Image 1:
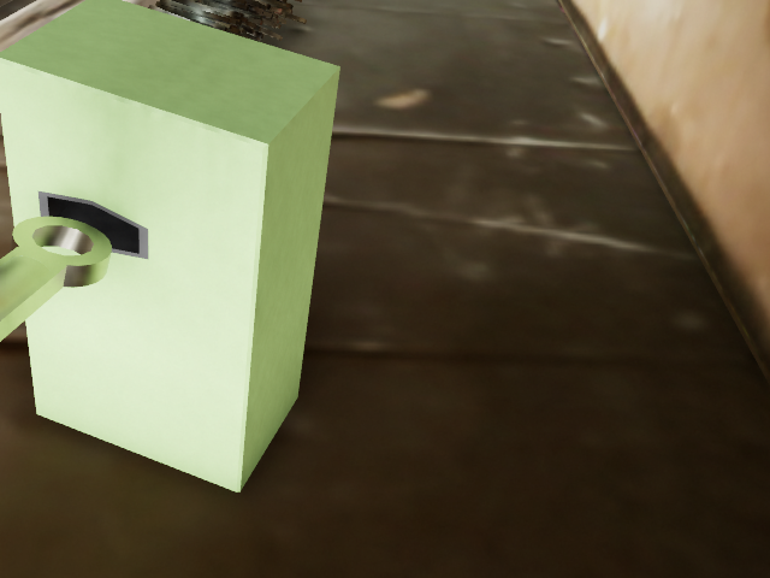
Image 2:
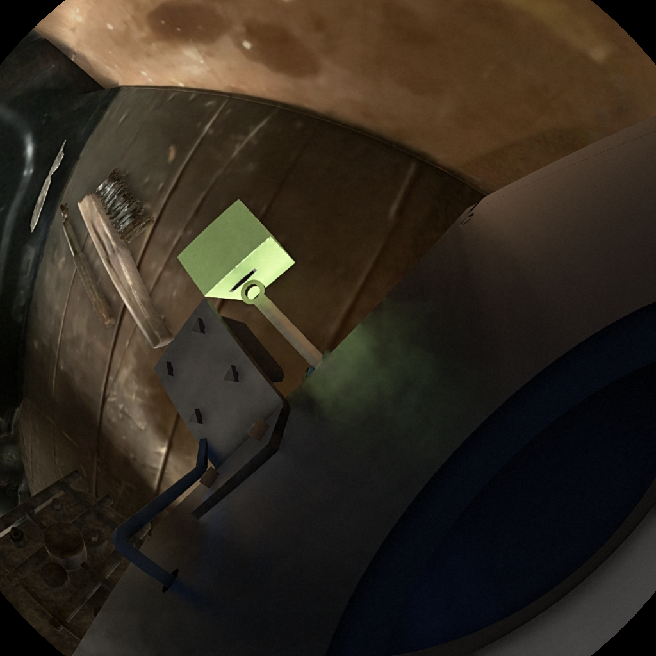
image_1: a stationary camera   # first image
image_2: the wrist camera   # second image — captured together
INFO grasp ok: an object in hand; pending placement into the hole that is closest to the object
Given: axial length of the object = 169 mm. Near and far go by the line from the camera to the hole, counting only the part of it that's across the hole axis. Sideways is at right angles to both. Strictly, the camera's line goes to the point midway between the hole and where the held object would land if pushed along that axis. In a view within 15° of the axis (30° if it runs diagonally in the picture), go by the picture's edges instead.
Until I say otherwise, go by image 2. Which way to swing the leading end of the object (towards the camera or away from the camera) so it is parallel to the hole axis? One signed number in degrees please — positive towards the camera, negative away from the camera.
+14.1

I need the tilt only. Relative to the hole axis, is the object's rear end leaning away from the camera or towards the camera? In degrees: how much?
Towards, 14.1°

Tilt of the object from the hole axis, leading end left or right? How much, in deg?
Left, 3.7°

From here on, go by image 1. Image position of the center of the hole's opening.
[93, 225]

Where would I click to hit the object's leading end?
[83, 233]

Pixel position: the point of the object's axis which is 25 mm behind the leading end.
[11, 289]

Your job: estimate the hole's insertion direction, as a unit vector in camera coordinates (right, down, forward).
[0.33, -0.57, 0.75]

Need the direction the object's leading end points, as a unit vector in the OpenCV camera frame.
[0.18, -0.41, 0.89]

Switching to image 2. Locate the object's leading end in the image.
[246, 284]

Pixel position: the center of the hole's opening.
[243, 280]

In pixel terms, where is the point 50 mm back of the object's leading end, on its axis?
[295, 337]

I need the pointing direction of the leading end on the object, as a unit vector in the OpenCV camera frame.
[-0.69, -0.69, 0.21]

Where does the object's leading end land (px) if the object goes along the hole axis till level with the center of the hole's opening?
[243, 280]

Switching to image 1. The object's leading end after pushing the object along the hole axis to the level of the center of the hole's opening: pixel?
[93, 223]
